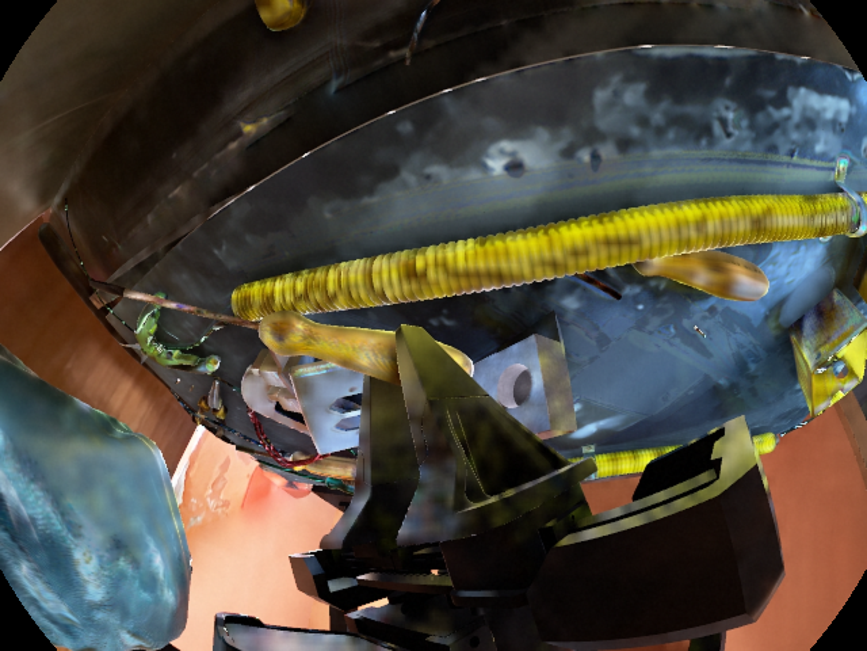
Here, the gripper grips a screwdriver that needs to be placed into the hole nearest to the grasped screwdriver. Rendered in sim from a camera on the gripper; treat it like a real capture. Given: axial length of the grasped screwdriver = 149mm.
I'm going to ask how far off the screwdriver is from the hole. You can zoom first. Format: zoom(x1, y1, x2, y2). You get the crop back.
zoom(220, 190, 560, 530)
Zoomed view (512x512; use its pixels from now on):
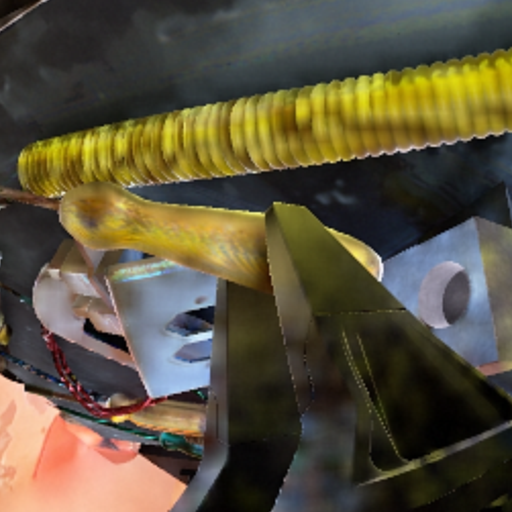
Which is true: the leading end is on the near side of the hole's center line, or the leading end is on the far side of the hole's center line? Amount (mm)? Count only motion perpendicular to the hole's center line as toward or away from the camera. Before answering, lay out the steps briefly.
Leading end at [371, 274], hole at [443, 294]
Gap along the axis ≈ 29.2 mm
Pushed straight in, it lands at [438, 287]
Its miss has a component of 6.3 px to the far side
Scale that way ≈ 2.26 px/mm
Offset = 6.3 / 2.26 = 2.8 mm
=> 2.8 mm to the far side
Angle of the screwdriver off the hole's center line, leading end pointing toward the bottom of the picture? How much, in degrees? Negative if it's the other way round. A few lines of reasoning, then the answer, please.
Leading end at [371, 274]
50 mm back along its center line: [212, 242]
If it were straight, that would be at [212, 240]
The difference has a component of 2.2 px toward the bottom of the picture
At about 4.18 px/mm, that's 2.2 / 4.18 = 0.5 mm
Its tail end leans asin(0.5 / 50) = 1° that way, so its leading end points toward the top of the picture
=> -1
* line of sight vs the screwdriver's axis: 50°
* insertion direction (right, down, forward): [0.81, 0.23, 0.54]
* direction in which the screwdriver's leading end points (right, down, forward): [0.81, 0.22, 0.55]
